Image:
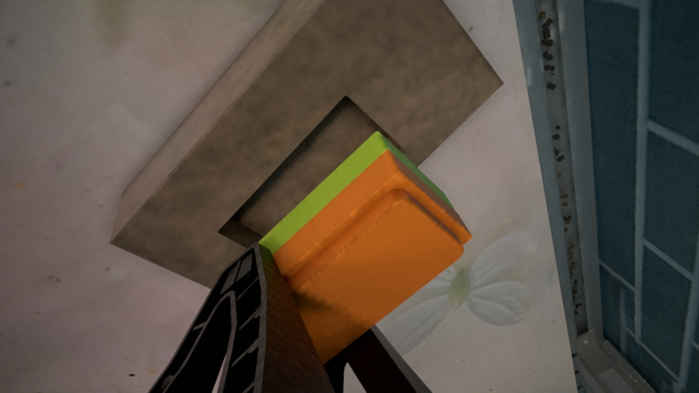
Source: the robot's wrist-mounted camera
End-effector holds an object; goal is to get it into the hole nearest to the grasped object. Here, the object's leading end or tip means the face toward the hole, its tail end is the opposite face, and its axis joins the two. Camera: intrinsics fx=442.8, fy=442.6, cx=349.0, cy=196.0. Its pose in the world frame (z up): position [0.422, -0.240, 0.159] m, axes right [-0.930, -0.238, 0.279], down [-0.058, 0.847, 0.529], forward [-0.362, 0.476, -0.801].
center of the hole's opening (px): [312, 190]
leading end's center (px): [331, 236]
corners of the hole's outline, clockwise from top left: [345, 94], [405, 150], [285, 269], [216, 232]
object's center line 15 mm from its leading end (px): [341, 272]
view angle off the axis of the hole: 34 deg
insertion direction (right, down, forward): [-0.28, -0.53, 0.80]
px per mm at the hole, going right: 2.9
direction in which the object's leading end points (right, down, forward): [-0.19, -0.55, 0.81]
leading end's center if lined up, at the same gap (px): [333, 242]
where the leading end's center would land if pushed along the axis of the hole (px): [310, 185]

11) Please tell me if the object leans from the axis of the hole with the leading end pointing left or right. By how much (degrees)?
5 deg right

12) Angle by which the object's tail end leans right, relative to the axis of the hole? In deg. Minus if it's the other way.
-5

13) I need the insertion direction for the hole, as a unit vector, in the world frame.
[0.00, 0.00, -1.00]

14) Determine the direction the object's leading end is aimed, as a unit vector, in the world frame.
[-0.08, -0.04, -1.00]

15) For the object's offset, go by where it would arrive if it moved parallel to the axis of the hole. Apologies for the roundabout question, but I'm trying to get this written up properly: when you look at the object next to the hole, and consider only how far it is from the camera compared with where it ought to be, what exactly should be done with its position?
Move it farther from the camera

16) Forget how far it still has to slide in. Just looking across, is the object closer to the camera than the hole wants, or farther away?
closer

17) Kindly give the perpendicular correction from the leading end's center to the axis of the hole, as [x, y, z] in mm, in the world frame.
[-1.1, 2.2, 0.0]

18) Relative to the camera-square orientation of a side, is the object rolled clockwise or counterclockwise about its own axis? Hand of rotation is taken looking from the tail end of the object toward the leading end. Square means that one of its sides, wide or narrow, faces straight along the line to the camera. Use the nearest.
counterclockwise

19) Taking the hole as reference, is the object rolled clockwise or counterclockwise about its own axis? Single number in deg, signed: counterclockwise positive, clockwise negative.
0

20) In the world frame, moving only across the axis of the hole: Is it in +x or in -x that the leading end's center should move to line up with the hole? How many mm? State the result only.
1.1 mm -x
